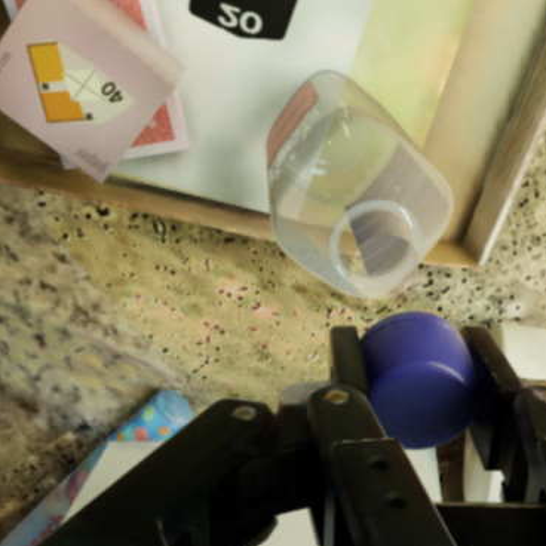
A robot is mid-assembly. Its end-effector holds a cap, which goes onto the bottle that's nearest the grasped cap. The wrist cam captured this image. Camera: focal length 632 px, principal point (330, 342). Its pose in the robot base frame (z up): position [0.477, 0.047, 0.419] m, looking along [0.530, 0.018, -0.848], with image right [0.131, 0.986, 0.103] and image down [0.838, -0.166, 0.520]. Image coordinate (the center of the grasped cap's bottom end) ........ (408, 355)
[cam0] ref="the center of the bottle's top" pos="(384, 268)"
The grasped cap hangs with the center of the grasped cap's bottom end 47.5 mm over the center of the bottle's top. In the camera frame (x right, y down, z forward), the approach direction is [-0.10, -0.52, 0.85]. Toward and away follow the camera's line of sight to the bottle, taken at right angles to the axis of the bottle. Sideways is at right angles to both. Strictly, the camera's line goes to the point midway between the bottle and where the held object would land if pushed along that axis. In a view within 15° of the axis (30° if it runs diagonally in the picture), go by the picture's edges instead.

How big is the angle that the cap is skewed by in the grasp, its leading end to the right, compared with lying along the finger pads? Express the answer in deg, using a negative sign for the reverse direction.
0
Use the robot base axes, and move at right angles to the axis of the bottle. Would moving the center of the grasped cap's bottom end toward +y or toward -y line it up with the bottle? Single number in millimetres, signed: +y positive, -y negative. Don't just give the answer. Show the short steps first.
Move to the right ≈ 2.9 mm, along [-0.25, 0.97, 0.00]
Move away from the viewer ≈ -2.3 mm, along [0.97, 0.25, 0.00]
y: 2.9 × 0.97 + -2.3 × 0.25 = 2.2 mm
Answer: 2.2
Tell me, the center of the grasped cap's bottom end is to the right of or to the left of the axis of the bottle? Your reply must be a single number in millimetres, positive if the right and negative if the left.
-2.9
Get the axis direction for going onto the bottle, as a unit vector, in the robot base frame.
[0.00, 0.00, -1.00]
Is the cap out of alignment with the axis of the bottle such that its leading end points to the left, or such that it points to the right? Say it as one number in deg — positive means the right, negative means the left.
6
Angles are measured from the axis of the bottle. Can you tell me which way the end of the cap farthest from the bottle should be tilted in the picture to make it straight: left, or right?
Right
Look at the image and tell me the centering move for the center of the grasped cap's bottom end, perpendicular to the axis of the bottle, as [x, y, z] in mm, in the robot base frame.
[-2.9, 2.3, 0.0]
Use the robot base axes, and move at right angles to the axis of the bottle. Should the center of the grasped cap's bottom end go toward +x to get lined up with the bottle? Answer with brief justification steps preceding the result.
Move to the right ≈ 2.9 mm, along [-0.25, 0.97, 0.00]
Move away from the viewer ≈ -2.3 mm, along [0.97, 0.25, 0.00]
x: 2.9 × -0.25 + -2.3 × 0.97 = -3.0 mm
Answer: No
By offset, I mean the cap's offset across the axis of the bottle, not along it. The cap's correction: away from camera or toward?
Toward the camera.
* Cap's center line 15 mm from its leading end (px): (416, 392)
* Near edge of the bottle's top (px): (372, 237)
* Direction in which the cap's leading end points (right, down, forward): [-0.02, -0.60, 0.80]
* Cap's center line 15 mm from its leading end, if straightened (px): (421, 387)
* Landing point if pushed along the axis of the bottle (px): (378, 277)
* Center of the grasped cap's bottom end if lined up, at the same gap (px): (416, 344)
